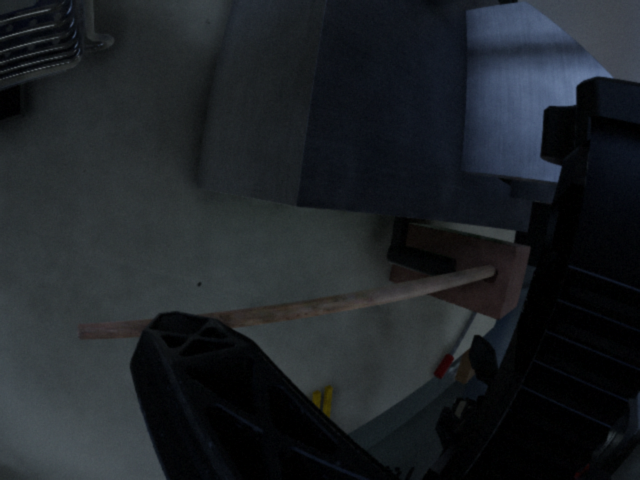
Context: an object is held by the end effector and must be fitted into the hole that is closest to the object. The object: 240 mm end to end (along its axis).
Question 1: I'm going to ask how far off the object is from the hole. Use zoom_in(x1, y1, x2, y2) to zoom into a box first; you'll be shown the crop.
zoom_in(430, 200, 530, 300)
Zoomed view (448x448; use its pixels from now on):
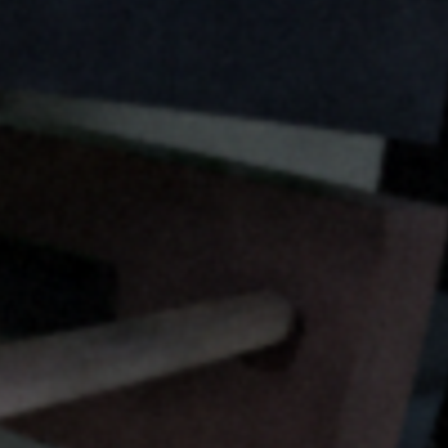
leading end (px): (270, 316)
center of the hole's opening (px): (267, 334)
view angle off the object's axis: 24 degrees
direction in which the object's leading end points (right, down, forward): [0.82, -0.01, 0.57]
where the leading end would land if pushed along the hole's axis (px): (279, 314)
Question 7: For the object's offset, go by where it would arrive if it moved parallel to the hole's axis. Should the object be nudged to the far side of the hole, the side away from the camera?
Yes
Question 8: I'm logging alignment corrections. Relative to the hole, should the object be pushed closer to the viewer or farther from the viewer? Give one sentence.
It should be pushed farther from the viewer.
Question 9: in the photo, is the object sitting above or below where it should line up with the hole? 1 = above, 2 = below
1
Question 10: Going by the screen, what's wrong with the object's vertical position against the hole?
It's high
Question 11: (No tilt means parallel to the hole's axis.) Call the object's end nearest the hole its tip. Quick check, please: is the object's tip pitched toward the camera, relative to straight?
Yes
